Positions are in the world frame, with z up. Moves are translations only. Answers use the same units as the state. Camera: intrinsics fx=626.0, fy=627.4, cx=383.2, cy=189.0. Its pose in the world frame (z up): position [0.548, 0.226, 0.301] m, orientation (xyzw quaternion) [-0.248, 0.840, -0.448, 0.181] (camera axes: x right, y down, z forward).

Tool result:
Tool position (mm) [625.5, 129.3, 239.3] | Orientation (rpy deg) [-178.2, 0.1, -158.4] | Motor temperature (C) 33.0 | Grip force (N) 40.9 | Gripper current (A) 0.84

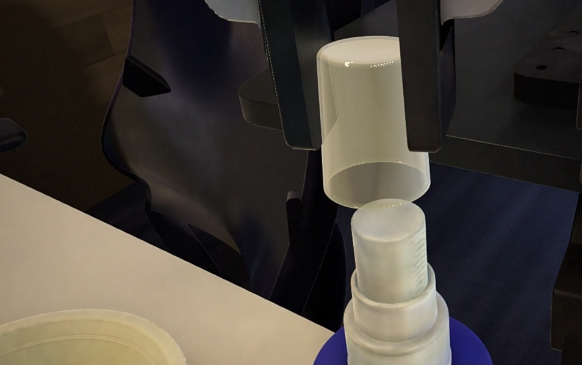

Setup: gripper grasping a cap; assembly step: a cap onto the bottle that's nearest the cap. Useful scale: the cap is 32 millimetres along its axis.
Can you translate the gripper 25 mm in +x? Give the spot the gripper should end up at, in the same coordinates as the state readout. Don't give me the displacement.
[650.5, 129.3, 239.3]
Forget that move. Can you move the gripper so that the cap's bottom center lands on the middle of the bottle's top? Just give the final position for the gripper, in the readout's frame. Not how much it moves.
[621.9, 131.2, 232.2]
